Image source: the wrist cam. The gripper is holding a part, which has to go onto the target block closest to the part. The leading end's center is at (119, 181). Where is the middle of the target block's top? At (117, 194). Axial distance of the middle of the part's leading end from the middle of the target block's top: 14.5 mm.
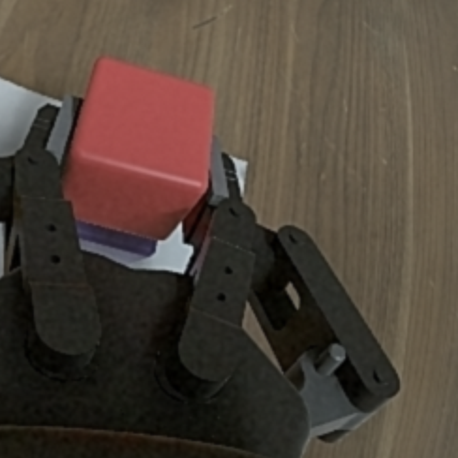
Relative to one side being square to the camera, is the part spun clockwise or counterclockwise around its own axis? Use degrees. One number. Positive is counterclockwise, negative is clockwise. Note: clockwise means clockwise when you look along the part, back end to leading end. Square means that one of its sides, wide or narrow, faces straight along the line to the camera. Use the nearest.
12
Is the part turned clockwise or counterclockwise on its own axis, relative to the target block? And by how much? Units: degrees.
0 deg
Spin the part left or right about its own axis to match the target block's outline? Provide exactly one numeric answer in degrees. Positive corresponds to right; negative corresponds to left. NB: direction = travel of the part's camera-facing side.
0
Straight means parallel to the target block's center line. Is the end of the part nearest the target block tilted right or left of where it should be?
right
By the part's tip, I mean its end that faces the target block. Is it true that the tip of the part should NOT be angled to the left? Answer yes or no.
no
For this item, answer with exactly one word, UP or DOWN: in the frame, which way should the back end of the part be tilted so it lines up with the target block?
DOWN
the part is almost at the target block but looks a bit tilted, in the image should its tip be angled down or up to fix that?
its tip should be angled up.
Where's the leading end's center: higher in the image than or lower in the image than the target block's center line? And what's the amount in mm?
Higher, 0.9 mm
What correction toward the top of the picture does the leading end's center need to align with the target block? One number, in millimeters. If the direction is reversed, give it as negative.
-0.9
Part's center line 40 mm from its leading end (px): (149, 119)
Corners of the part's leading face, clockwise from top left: (78, 123), (177, 151), (165, 243), (53, 215)
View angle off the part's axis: 32 deg
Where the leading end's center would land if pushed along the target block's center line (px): (110, 191)
